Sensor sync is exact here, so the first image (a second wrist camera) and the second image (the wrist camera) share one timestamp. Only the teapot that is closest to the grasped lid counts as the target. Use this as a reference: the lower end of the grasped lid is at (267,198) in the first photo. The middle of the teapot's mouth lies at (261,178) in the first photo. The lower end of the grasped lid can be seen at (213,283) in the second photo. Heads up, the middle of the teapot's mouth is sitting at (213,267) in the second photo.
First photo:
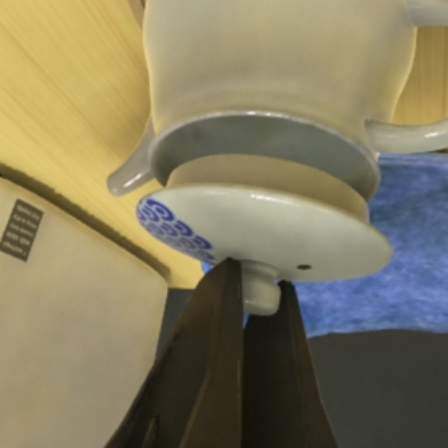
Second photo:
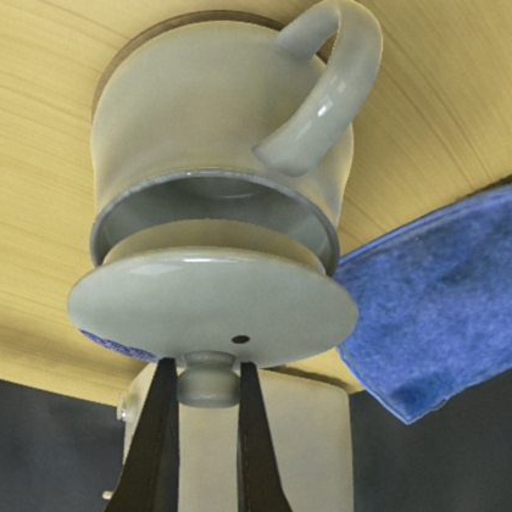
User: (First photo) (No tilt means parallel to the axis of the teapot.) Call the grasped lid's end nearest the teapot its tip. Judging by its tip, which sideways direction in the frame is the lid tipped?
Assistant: Right
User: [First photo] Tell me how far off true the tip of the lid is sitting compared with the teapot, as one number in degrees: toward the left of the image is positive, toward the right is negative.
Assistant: -3°
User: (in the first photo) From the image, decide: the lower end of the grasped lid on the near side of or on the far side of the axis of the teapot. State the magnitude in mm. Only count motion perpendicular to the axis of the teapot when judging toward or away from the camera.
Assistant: 2 mm to the near side
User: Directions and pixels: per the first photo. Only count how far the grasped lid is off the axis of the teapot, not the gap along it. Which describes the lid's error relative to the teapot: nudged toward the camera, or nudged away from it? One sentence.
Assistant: It's nudged toward the camera.
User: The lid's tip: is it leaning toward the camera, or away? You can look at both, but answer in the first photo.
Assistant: toward
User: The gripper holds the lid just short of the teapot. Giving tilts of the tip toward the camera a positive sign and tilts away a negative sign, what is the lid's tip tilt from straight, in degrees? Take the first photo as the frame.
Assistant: +4°
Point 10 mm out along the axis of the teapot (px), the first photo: (257,212)
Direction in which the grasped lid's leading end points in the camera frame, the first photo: [0.18, -0.86, 0.48]
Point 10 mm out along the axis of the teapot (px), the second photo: (211,302)
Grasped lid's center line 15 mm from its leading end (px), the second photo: (210,345)
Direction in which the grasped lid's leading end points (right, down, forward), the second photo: [0.01, -0.95, 0.30]
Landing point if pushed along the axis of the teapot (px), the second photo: (214,260)
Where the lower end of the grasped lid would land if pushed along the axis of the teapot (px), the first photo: (269,176)
